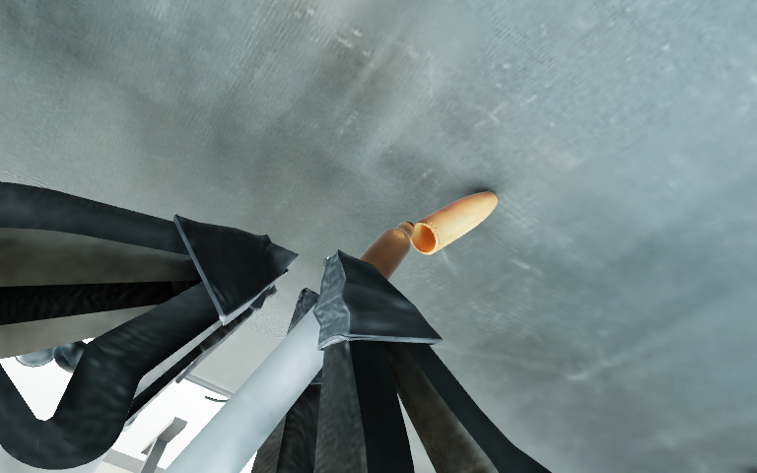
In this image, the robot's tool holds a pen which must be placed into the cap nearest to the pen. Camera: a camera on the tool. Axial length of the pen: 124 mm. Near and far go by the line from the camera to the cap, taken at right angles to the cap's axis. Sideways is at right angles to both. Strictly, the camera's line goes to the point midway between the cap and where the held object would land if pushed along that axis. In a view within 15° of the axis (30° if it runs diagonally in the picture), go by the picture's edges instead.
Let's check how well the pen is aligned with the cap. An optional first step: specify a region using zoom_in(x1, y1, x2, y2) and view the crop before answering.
zoom_in(330, 130, 470, 270)
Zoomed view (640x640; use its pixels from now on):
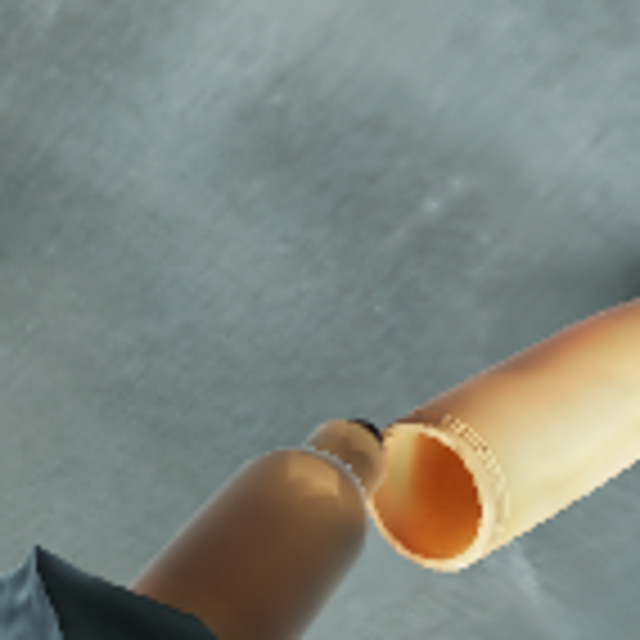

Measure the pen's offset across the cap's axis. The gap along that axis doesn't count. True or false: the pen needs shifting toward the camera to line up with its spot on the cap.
False

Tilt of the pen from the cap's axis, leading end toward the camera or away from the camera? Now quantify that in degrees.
8° away

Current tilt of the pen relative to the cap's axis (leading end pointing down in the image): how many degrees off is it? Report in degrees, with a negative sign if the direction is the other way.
-13

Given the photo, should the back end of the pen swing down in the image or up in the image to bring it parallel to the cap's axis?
up

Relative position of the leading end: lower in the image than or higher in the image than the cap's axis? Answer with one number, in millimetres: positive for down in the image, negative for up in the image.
-6.7

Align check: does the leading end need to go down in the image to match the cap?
yes

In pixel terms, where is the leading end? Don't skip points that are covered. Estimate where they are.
[371, 429]

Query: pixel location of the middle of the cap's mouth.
[424, 496]

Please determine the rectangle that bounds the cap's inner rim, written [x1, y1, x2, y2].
[368, 431, 481, 561]

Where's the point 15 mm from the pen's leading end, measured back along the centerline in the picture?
[292, 523]

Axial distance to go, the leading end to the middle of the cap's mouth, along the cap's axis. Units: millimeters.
7.9 mm

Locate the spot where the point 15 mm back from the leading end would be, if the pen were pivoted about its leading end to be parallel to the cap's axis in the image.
[247, 495]

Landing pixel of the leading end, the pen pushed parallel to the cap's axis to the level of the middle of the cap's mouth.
[431, 397]
